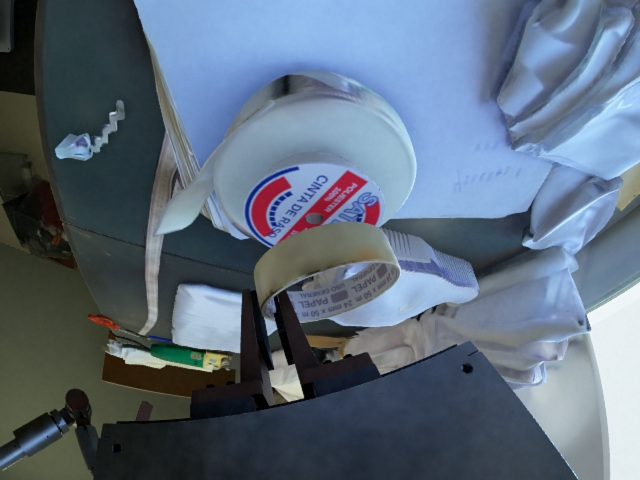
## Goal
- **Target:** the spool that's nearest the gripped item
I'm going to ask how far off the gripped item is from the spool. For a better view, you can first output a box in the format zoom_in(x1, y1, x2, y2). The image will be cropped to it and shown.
zoom_in(150, 90, 440, 380)
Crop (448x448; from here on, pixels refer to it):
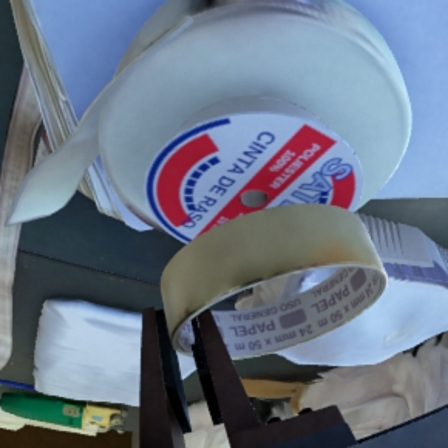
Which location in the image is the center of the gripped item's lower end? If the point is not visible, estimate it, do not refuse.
(266, 268)
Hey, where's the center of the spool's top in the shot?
(254, 199)
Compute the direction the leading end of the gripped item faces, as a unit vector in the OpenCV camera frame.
[-0.27, -0.82, 0.51]
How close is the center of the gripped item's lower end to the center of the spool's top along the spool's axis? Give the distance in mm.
18.0 mm
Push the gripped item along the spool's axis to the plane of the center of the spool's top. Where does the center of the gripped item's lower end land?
(263, 228)
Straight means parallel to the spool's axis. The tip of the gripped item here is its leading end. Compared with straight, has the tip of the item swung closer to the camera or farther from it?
closer
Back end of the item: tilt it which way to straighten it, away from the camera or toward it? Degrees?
Toward the camera, 2.9°
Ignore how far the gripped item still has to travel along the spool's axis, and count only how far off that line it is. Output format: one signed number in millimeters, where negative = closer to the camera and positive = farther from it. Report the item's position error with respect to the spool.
19.1
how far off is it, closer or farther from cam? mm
farther, 19.1 mm
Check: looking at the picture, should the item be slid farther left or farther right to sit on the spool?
Farther left
